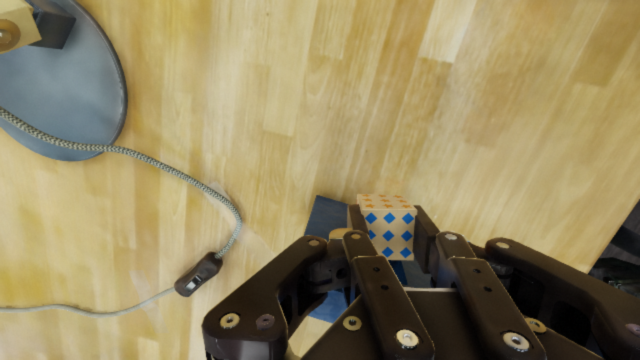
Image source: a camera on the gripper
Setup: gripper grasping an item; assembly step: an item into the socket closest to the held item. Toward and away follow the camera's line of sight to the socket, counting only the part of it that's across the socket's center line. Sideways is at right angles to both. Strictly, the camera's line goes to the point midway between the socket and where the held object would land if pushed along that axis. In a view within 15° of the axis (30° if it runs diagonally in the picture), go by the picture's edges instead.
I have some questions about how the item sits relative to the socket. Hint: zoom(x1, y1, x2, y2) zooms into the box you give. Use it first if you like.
zoom(270, 130, 460, 320)
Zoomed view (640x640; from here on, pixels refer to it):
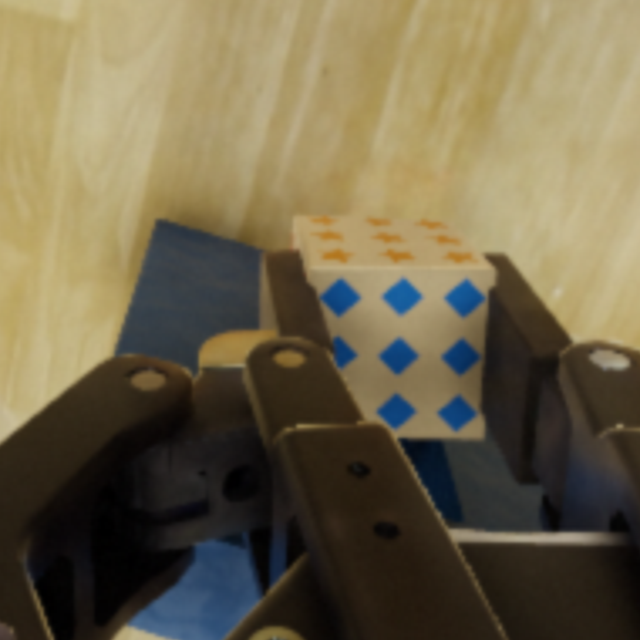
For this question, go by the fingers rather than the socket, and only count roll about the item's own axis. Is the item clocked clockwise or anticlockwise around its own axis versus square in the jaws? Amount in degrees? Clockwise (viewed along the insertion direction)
anticlockwise, 1°
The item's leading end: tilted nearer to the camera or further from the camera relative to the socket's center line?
nearer
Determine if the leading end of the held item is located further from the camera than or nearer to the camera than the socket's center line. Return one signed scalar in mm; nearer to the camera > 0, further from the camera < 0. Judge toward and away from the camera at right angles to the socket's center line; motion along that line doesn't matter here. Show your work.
Leading end at (376, 401), socket at (369, 444)
Gap along the axis ≈ 14.6 mm
Pushed straight in, it lands at (349, 465)
Its miss has a component of 28.4 px nearer to the camera
Scale that way ≈ 2.88 px/mm
Offset = 28.4 / 2.88 = 9.9 mm
Answer: 9.9
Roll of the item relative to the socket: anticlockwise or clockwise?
anticlockwise
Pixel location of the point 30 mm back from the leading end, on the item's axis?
(389, 242)
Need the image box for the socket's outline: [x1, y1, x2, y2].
[288, 375, 465, 525]
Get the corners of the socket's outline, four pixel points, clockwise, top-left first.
(288, 375), (437, 420), (465, 525), (289, 472)
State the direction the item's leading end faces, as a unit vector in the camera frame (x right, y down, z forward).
[-0.03, 0.98, 0.22]
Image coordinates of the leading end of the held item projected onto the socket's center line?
(395, 382)
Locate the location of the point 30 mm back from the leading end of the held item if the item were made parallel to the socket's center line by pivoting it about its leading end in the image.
(436, 257)
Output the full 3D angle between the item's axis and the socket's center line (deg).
16°
